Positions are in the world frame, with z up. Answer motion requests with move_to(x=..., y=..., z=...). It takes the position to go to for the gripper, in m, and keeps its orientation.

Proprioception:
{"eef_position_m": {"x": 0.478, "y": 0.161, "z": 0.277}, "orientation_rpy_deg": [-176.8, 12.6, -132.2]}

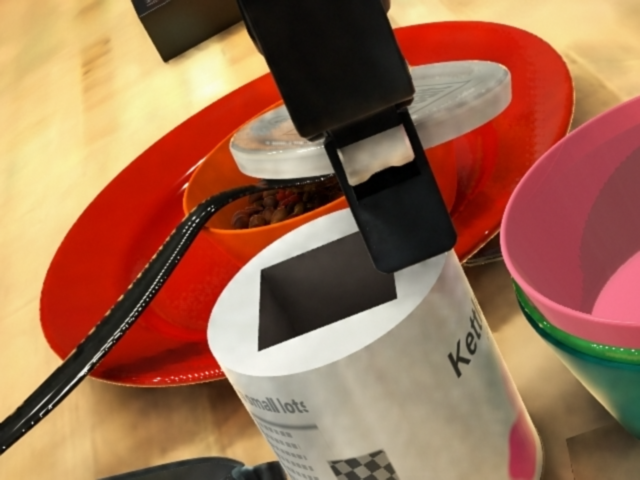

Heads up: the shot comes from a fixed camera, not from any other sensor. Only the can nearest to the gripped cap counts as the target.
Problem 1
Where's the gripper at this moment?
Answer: {"x": 0.478, "y": 0.161, "z": 0.277}
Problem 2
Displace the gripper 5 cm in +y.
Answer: move_to(x=0.478, y=0.211, z=0.277)
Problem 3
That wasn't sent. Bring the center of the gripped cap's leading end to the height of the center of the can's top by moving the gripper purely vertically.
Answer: move_to(x=0.478, y=0.161, z=0.245)
